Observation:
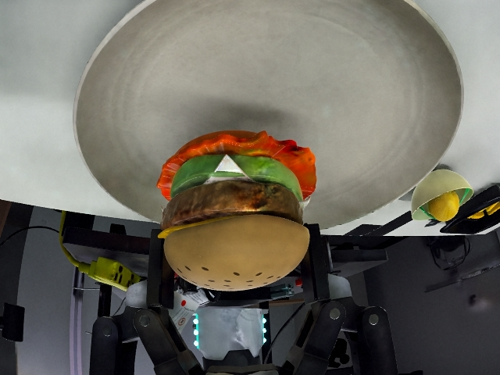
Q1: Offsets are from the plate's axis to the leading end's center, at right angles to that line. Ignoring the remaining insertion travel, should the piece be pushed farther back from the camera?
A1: Yes.
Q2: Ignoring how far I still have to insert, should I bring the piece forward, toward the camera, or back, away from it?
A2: I should bring it back.
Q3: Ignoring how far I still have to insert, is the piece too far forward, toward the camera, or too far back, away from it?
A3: It's too far forward.
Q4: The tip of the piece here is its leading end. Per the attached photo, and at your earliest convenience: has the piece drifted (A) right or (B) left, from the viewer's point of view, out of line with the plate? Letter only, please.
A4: B
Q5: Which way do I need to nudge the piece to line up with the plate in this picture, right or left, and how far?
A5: Right, 24.8 mm
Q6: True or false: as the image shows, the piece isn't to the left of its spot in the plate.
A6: False
